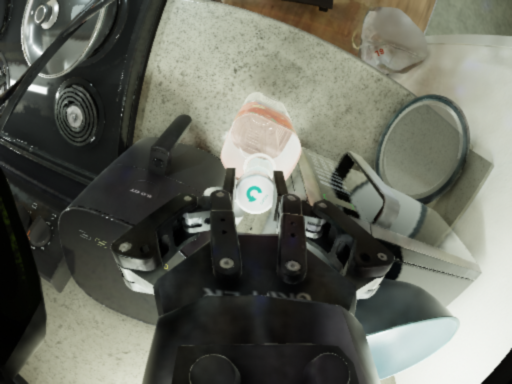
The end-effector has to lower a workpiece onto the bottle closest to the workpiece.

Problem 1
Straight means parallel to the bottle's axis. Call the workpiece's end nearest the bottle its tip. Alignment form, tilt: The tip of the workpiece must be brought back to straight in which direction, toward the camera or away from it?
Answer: The tip must be brought back 19° toward the camera.
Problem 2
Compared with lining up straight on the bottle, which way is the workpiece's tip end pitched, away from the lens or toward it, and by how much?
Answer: Away from the lens, 19°
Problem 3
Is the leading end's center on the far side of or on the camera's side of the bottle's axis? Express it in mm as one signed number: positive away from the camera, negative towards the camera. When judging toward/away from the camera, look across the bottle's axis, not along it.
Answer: -3
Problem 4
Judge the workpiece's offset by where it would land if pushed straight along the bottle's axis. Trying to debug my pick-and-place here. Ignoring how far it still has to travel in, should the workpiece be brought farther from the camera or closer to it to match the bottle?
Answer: Farther
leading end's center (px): (254, 188)
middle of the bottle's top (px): (257, 177)
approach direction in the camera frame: [0.04, -0.51, 0.86]
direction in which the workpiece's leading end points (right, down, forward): [-0.04, -0.20, 0.98]
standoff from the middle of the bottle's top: 25 mm
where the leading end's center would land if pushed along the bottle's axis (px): (256, 174)
